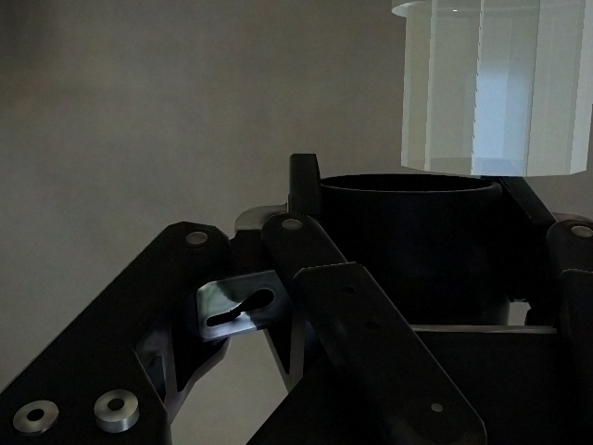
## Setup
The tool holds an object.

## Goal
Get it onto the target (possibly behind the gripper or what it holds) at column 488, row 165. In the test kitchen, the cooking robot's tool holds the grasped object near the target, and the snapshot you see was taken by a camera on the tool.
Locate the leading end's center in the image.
(403, 181)
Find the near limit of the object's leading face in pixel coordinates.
(396, 192)
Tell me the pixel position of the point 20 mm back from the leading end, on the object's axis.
(402, 258)
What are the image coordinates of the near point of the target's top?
(494, 176)
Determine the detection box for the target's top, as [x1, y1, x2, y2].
[400, 157, 583, 176]
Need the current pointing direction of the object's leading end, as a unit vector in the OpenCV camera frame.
[-0.01, -0.99, -0.17]
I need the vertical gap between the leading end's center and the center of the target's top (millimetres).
5.1
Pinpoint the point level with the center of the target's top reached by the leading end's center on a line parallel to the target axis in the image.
(404, 161)
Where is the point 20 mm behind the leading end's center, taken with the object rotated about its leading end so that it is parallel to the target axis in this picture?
(400, 258)
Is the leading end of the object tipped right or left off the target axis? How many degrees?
1° left
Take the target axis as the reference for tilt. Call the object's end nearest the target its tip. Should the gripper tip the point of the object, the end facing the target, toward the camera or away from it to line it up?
Toward the camera
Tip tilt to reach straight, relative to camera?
2° toward the camera.
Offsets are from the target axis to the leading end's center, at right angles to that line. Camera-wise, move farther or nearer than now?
Nearer
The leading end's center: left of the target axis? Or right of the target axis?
left
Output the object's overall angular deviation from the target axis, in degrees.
2
